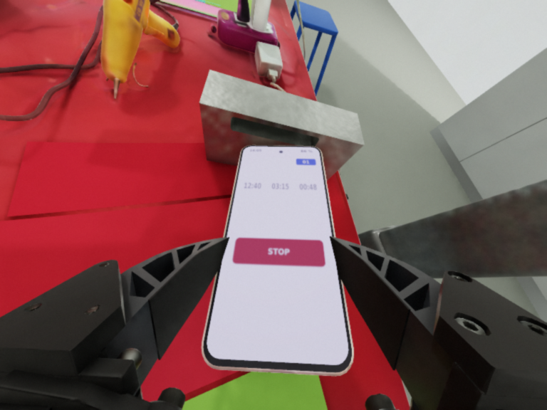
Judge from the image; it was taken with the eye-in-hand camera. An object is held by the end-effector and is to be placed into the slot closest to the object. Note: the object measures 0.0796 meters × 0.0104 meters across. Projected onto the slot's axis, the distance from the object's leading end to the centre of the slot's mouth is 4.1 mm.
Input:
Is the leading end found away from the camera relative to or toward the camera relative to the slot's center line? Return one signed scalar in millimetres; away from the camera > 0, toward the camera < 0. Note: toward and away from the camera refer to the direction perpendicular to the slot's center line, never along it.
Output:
15

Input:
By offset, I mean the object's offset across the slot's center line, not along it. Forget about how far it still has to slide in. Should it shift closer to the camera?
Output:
Yes

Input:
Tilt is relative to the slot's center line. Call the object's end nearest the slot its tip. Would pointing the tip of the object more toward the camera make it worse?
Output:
No

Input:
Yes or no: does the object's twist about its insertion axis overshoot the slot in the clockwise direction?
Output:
No

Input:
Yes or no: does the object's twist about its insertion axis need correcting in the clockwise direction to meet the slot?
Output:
Yes

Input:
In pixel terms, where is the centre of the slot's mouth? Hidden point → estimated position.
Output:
(275, 134)

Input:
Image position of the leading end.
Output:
(281, 148)

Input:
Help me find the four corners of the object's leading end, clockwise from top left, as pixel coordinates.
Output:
(246, 144), (315, 145), (314, 152), (248, 151)

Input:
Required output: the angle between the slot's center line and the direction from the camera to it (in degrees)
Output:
44

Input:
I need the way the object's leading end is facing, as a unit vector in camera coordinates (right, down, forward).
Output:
[0.04, -0.84, 0.53]

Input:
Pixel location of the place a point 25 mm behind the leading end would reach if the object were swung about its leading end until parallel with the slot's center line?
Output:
(280, 168)

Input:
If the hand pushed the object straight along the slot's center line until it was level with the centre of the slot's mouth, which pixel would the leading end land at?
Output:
(281, 145)

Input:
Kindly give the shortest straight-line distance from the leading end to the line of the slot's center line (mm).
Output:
16
